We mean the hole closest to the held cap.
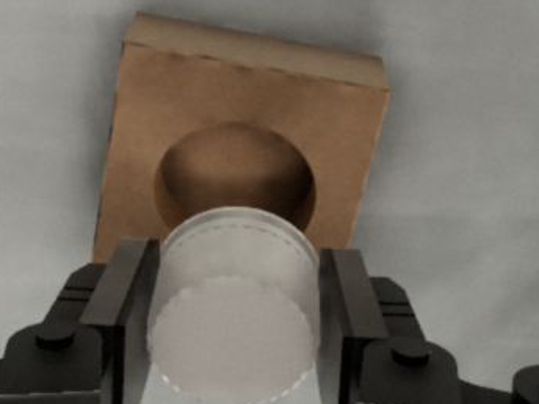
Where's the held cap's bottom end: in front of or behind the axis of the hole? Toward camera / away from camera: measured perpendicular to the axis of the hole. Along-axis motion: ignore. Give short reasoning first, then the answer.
Leading end at [238, 281], hole at [235, 194]
Gap along the axis ≈ 23.9 mm
Pushed straight in, it lands at [243, 211]
Its miss has a component of 16.6 px away from the viewer
Scale that way ≈ 4.07 px/mm
Offset = 16.6 / 4.07 = 4.1 mm
Final answer: Behind

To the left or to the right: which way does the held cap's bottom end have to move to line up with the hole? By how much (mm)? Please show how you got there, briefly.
Leading end at [238, 281], hole at [235, 194]
Gap along the axis ≈ 23.9 mm
Pushed straight in, it lands at [243, 211]
Its miss has a component of 9.6 px to the right
Scale that way ≈ 4.71 px/mm
Offset = 9.6 / 4.71 = 2.0 mm
Final answer: Left, 2.0 mm
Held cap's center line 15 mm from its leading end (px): [234, 332]
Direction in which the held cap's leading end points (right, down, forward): [0.01, -0.30, 0.96]
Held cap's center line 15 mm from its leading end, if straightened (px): [234, 336]
